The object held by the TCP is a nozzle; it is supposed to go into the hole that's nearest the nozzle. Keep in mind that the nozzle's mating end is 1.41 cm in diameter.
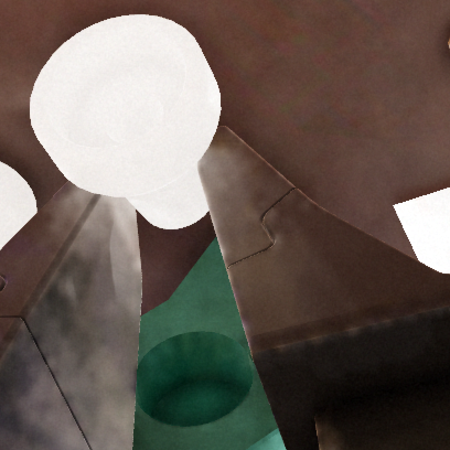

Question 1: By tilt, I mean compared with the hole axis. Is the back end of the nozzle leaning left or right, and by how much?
Left, 11°
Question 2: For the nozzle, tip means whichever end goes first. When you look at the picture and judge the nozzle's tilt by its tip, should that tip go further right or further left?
The tip should go further left.
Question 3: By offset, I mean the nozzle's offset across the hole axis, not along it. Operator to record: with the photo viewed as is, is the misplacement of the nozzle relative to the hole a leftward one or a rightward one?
Rightward
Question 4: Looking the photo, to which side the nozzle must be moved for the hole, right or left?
Left
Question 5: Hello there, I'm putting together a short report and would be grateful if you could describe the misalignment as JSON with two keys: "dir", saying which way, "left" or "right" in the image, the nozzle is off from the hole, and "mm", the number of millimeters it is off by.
{"dir": "right", "mm": 4}
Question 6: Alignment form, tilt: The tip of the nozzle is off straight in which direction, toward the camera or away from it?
The tip is off straight by 14° away from the camera.
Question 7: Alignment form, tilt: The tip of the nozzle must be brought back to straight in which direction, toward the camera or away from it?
The tip must be brought back 14° toward the camera.
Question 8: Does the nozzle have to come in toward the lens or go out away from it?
in
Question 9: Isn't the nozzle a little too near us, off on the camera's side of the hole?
No
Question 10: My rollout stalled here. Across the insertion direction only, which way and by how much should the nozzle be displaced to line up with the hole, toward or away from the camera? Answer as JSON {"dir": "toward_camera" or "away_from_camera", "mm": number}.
{"dir": "toward_camera", "mm": 8}
